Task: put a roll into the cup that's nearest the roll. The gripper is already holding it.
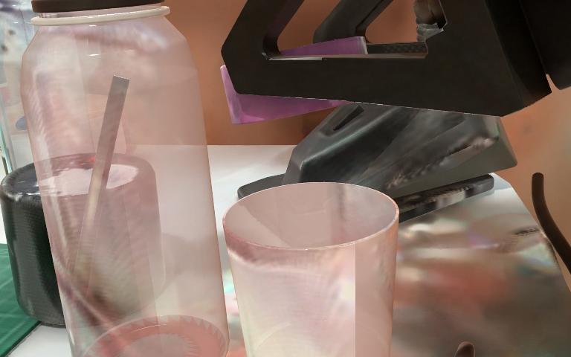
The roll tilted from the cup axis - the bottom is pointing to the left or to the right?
right
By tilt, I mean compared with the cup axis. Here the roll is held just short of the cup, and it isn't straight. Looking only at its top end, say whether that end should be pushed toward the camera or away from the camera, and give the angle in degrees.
Toward the camera, 10°
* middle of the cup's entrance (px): [310, 211]
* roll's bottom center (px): [303, 110]
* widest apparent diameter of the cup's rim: 171 px
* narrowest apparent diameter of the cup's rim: 64 px
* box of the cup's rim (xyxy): [225, 182, 395, 248]
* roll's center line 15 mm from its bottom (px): [293, 59]
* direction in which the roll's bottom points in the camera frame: [0.20, 0.97, 0.15]
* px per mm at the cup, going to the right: 3.2
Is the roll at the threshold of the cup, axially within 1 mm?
no
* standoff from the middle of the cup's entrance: 32.6 mm
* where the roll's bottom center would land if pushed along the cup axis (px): [309, 212]
